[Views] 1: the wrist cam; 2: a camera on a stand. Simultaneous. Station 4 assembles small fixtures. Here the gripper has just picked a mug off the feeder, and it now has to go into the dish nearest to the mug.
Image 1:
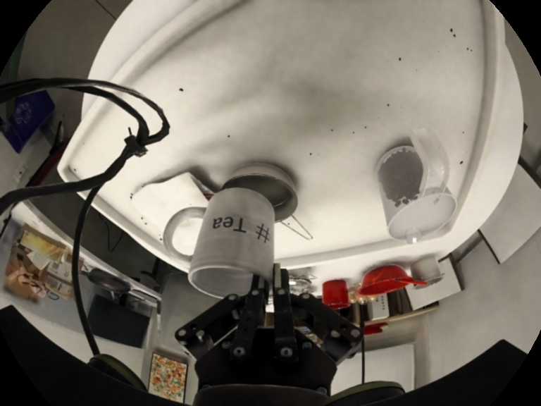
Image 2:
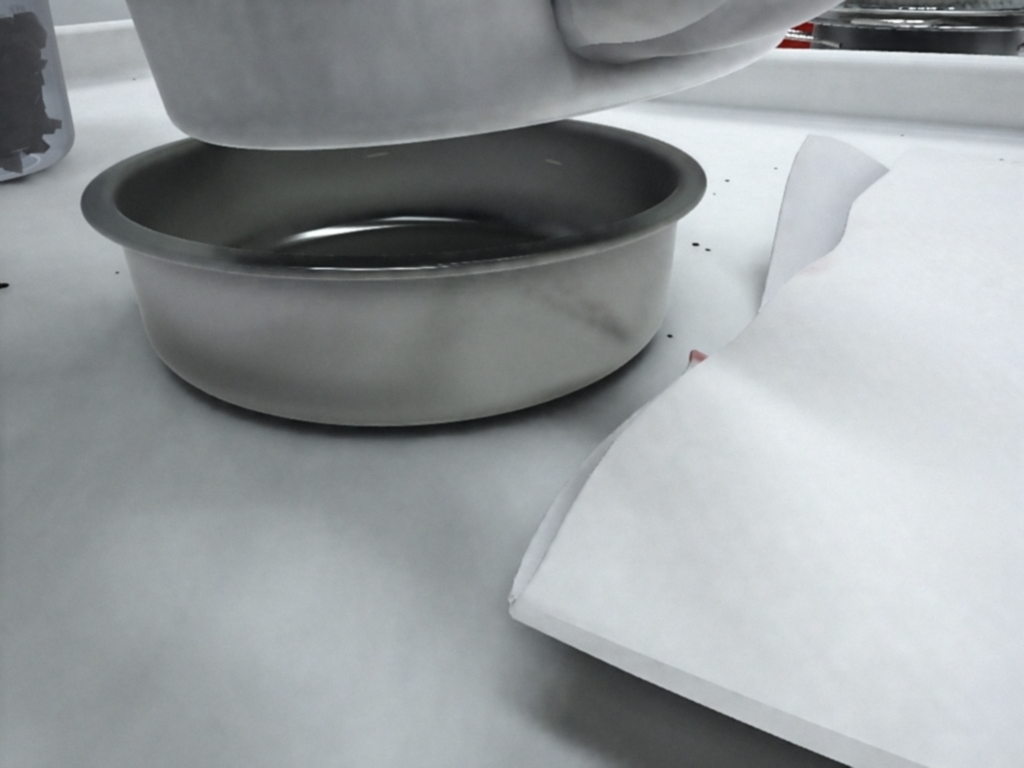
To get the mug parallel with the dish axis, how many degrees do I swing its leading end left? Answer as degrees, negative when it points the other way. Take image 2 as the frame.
+8
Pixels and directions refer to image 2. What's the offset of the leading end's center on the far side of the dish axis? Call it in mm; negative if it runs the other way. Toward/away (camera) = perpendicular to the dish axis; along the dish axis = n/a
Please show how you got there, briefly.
Image 2: leading end at (477, 67), dish at (407, 160)
Image 1: leading end at (240, 213), dish at (258, 203)
Let g be the gap along the axis, d the offset away from image 2's camera, and s the offset to the right in image 2
s ≈ 11.3 mm
In image 2 it looks 12.1 mm out along the axis: 0.97 g + 0.22 d - 0.01 s = 12.1
In image 1 it looks -19.5 mm across the axis (right is positive): 0.9 d - 0.43 s = -19.5
Solving: g = 16.3 mm, d = -16.3 mm
=> -16.3
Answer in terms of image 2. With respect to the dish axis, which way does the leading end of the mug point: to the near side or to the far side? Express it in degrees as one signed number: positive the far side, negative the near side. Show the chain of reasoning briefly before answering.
If it were straight, the mug would be seen about 83° from end-on
It's seen about 82° from end-on
Its back end leans 83 - 82 = 1° to the near side, so its leading end points to the far side
=> +1
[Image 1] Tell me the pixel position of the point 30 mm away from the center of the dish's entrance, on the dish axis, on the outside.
(255, 223)
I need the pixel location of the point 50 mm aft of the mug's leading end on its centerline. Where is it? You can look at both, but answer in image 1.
(235, 247)
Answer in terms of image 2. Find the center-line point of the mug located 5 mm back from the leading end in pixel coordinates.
(471, 28)
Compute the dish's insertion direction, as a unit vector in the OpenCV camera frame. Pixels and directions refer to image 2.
[0.00, 0.87, 0.50]
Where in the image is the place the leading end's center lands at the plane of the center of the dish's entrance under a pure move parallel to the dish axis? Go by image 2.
(480, 184)
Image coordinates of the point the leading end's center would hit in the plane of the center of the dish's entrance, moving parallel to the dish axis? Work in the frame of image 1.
(242, 202)
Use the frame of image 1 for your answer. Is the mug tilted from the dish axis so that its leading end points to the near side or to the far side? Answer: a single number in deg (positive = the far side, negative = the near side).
+8
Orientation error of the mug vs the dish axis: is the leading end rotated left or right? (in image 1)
Left
